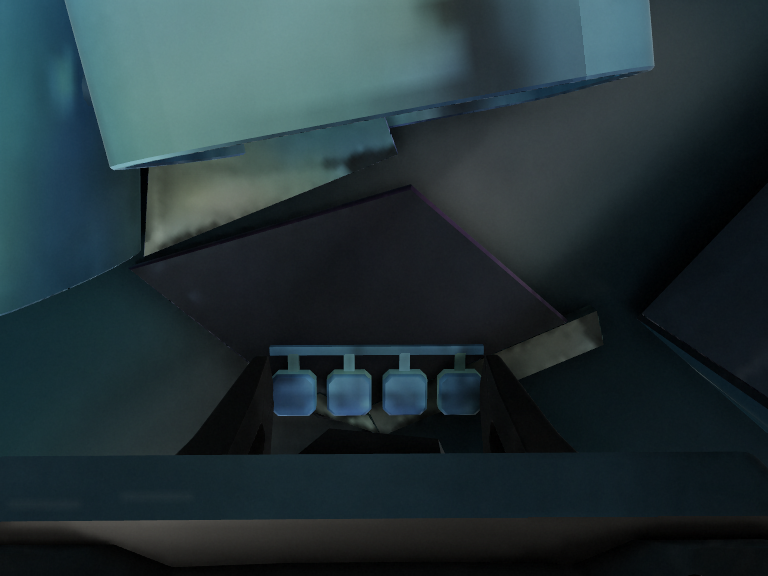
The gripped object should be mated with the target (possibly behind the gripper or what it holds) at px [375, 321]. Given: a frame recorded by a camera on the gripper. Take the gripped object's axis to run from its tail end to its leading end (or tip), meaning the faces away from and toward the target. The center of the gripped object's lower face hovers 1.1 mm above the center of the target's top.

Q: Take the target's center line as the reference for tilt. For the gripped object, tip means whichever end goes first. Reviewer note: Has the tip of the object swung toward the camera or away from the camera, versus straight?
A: The tip has swung 2° away from the camera.
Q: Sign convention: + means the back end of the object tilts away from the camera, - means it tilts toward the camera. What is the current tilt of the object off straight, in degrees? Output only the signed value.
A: -2
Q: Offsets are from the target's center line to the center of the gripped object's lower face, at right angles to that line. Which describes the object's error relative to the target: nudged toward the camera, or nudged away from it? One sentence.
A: It's nudged away from the camera.
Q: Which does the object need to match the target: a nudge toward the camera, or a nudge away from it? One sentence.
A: It needs a nudge toward the camera.
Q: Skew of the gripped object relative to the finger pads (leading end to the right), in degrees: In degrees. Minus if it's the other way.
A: 0
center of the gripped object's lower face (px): (376, 377)
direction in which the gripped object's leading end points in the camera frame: [-0.02, -0.19, 0.98]
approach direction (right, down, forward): [0.00, -0.22, 0.97]
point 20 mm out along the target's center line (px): (374, 347)
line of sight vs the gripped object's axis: 19 degrees
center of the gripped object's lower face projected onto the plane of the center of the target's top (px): (377, 375)
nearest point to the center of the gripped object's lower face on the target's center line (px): (375, 322)
